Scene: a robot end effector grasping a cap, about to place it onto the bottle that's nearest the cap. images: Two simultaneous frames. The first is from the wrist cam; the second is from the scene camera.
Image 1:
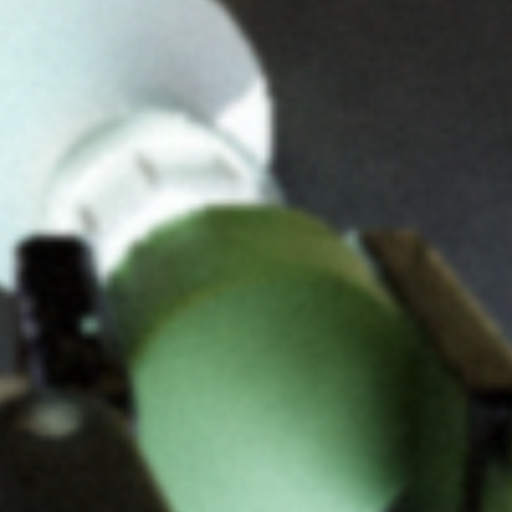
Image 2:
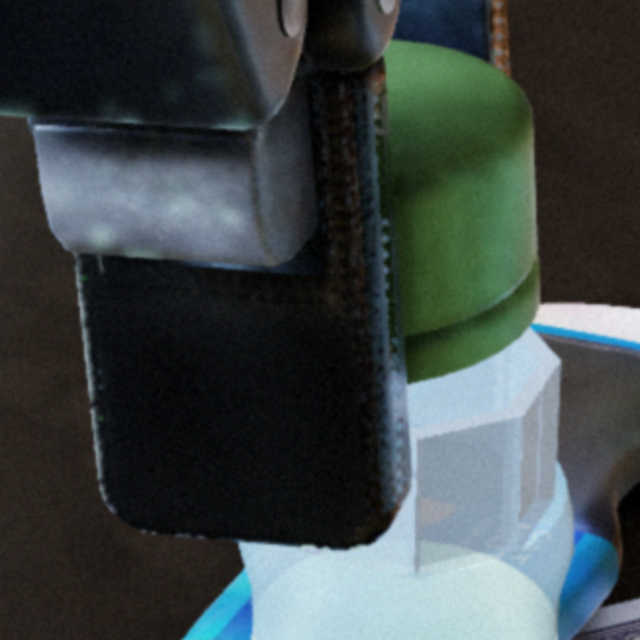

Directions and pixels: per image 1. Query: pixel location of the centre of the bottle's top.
(194, 284)
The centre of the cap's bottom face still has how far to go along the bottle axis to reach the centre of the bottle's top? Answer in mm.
6 mm
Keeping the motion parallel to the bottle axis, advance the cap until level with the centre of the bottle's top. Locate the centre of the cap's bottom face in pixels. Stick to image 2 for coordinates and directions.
(354, 369)
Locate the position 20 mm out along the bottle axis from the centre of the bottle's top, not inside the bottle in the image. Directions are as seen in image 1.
(244, 358)
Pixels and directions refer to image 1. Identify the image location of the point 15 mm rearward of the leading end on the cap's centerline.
(268, 415)
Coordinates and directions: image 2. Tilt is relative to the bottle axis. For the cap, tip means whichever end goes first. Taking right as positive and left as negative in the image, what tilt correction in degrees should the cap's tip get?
-4°
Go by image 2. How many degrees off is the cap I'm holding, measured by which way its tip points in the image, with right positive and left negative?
4°
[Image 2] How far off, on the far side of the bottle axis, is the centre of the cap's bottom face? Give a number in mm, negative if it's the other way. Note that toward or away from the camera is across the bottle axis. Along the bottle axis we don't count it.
-2
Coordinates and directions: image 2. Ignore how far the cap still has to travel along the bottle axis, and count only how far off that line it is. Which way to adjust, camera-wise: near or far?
Far.
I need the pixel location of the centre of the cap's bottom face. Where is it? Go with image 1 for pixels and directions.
(234, 340)
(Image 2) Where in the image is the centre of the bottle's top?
(411, 360)
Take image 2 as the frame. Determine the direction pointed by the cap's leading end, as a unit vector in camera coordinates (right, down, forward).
[0.02, 0.85, 0.52]
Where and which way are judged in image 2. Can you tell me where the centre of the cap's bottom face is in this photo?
(355, 305)
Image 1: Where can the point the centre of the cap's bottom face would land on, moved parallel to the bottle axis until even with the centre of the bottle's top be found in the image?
(220, 320)
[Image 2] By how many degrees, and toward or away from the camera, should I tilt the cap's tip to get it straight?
4 degrees, away from the camera.
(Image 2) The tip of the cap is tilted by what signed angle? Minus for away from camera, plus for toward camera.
+4°
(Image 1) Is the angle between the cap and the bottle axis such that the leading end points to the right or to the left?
Right
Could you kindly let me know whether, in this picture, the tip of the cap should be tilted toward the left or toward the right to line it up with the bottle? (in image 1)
The tip should be tilted toward the left.
